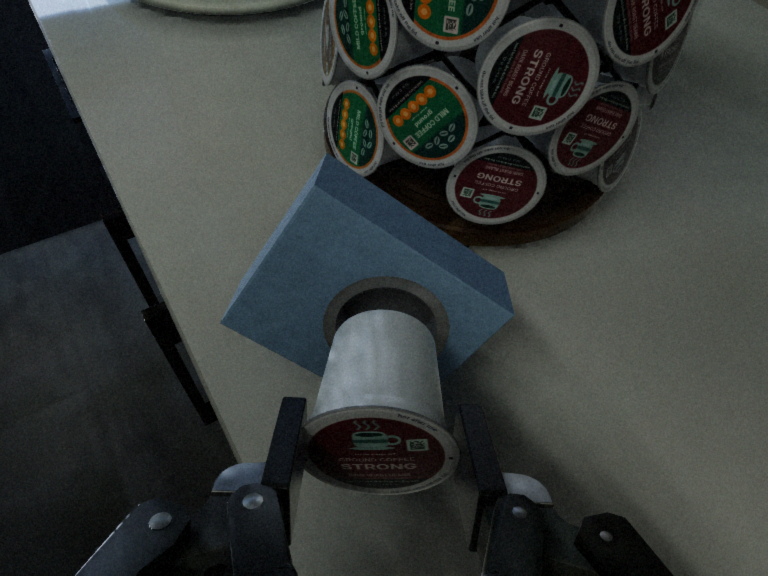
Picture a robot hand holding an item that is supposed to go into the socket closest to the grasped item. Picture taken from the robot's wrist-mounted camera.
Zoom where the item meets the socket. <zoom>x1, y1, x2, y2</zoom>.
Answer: <zoom>190, 140, 530, 480</zoom>
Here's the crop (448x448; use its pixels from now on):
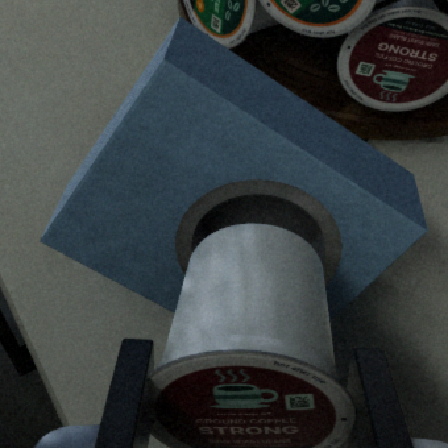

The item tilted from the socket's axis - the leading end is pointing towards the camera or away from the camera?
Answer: towards

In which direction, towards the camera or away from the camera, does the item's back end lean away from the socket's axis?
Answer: away

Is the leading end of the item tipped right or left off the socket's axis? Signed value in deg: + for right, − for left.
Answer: 0

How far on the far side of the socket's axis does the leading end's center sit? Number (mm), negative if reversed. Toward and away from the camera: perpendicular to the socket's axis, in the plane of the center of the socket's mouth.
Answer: -6.5

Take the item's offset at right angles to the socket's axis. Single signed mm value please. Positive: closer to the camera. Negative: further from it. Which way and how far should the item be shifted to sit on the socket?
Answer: -6.5

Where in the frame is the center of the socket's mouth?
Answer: [258, 250]

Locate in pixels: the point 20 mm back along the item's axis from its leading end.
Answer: [251, 327]

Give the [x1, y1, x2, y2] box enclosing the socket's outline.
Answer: [191, 194, 325, 300]

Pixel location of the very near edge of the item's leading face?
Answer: [259, 220]

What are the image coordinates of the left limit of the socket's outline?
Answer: [190, 244]

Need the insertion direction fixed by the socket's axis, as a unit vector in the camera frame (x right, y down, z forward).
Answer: [0.05, -0.56, 0.83]

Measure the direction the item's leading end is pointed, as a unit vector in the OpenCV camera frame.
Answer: [0.06, -0.69, 0.72]

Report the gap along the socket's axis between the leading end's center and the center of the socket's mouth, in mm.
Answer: 15.7 mm

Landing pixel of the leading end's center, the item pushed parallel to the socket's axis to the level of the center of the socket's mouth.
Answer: [258, 232]

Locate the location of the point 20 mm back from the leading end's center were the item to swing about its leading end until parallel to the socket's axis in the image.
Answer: [252, 319]
